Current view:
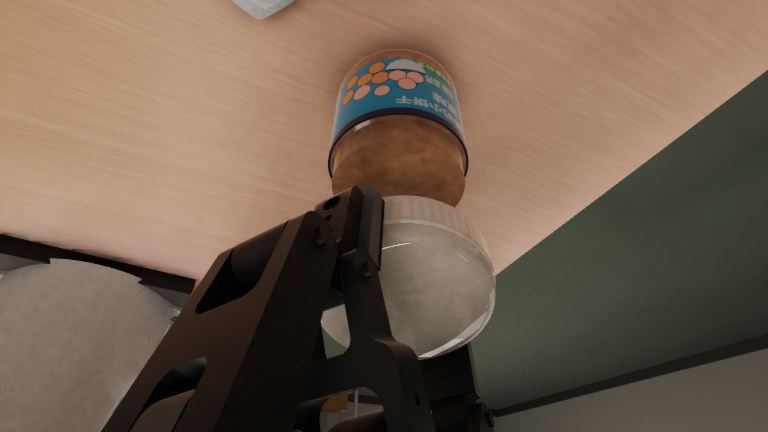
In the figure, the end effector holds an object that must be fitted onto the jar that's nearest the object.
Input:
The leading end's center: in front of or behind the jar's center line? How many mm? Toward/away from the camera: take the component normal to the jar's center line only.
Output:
Behind, 4.5 mm

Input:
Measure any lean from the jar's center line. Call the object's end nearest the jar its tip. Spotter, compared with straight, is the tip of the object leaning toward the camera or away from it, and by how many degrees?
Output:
Away from the camera, 16°

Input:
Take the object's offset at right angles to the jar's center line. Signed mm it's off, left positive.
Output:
-1.2 mm

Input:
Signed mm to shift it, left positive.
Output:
1.2 mm

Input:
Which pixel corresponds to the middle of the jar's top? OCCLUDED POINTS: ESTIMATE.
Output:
x=397, y=190

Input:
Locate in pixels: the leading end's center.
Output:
x=401, y=265

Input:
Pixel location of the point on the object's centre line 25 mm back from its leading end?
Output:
x=403, y=313

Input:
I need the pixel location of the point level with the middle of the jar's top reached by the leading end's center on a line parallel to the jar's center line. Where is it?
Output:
x=400, y=196
